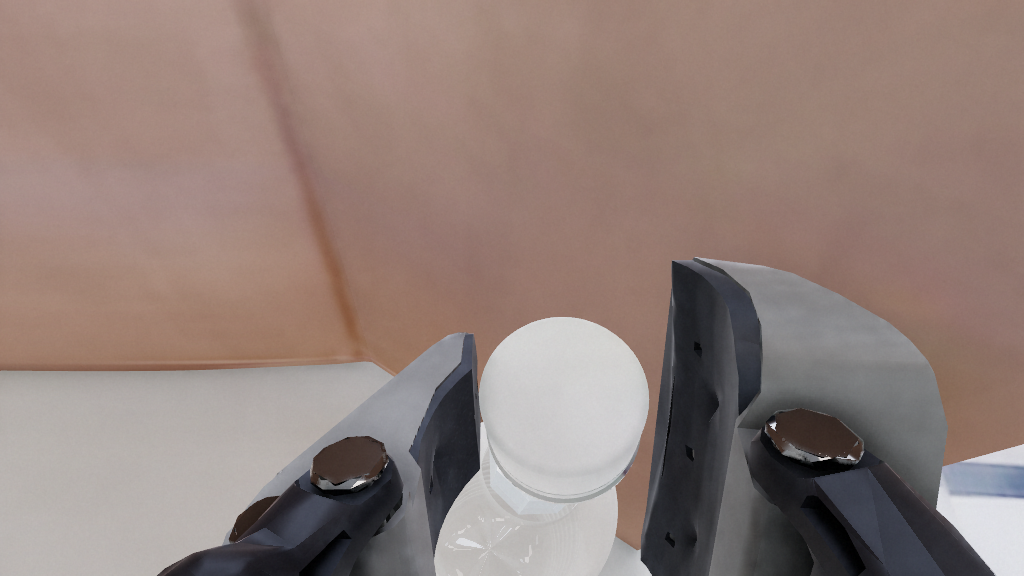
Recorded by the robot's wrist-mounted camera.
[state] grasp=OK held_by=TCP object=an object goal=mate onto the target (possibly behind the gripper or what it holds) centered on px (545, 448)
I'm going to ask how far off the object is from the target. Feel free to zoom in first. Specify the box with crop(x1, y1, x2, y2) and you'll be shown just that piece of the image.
crop(410, 280, 680, 550)
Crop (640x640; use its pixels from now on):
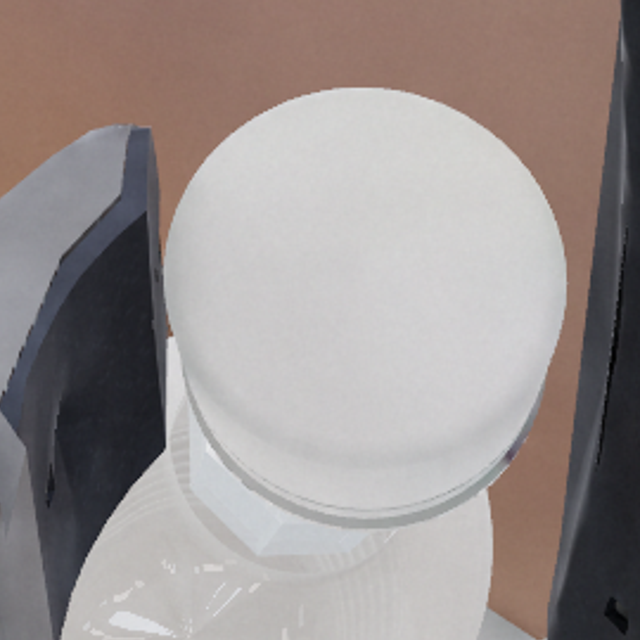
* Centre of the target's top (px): [321, 398]
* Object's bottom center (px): [361, 340]
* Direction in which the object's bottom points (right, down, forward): [0.09, 0.54, 0.84]
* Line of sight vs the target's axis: 18°
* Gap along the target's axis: 19.2 mm
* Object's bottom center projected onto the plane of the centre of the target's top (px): [324, 399]
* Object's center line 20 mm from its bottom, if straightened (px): [413, 258]
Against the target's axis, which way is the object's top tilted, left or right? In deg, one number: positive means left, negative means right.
12
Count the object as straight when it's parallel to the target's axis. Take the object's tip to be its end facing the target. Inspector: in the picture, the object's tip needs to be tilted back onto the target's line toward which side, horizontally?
Left
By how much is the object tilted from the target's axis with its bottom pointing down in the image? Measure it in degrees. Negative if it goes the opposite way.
0
